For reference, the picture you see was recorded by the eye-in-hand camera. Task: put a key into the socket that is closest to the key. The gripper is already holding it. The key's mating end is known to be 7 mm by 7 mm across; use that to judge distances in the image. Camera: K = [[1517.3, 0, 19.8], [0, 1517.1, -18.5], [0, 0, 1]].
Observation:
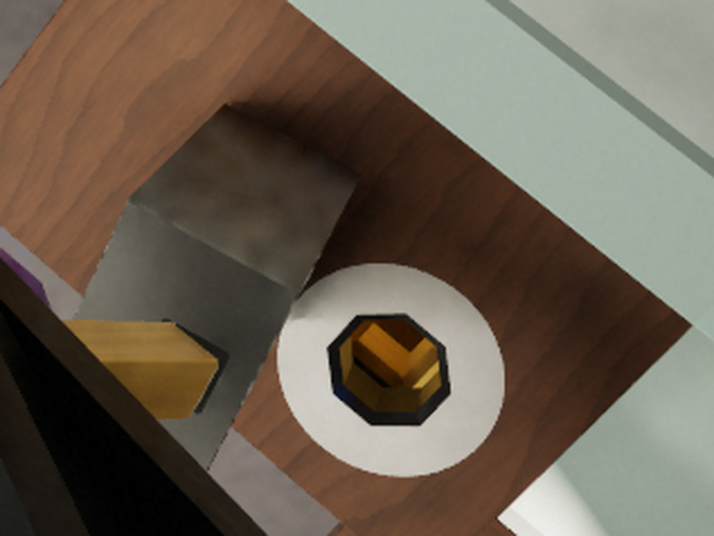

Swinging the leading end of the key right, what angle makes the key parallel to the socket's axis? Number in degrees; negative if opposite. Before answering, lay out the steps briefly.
Leading end at (195, 369)
10 mm back along its center line: (137, 370)
If it were straight, that would be at (169, 409)
The difference has a component of 36.1 px left
At about 10.12 px/mm, that's 36.1 / 10.12 = 3.6 mm
Its tail end leans asin(3.6 / 10) = 21° that way, so its leading end points right
So: -21
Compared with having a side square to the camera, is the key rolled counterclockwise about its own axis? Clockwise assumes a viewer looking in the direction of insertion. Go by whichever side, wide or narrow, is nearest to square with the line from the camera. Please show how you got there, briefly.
Across its leading end, its midline runs from (182, 393) to (207, 345)
Square to the camera, that would run from (196, 398) to (193, 341)
So it's rolled about 36° clockwise
So: No
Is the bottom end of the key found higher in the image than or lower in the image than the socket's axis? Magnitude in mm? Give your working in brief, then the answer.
Leading end at (195, 369), socket at (182, 365)
Gap along the axis ≈ 8.0 mm
Pushed straight in, it lands at (212, 341)
Its miss has a component of 29.0 px toward the top of the picture
Scale that way ≈ 8.83 px/mm
Offset = 29.0 / 8.83 = 3.3 mm
So: Higher, 3.3 mm
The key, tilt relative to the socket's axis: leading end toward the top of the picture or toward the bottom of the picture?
Down
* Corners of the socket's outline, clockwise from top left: (163, 316), (231, 354), (200, 415), (134, 377)
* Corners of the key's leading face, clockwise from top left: (187, 330), (227, 362), (202, 410), (163, 376)
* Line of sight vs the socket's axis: 27 deg
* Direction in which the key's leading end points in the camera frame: [0.64, 0.18, 0.74]
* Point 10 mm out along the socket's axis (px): (157, 403)
